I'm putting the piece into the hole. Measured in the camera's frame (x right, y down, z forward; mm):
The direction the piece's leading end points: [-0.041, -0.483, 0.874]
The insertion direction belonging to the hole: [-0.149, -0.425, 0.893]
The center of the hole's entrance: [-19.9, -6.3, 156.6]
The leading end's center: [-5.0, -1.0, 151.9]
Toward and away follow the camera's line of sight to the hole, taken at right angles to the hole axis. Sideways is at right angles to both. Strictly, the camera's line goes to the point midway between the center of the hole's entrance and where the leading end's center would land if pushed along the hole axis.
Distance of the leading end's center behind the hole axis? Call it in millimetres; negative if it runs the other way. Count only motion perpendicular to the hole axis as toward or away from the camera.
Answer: 4.6
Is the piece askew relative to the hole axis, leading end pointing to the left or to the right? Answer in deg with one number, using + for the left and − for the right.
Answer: -6.7
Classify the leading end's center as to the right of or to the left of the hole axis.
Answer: Right
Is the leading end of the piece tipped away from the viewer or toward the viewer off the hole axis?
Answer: Toward
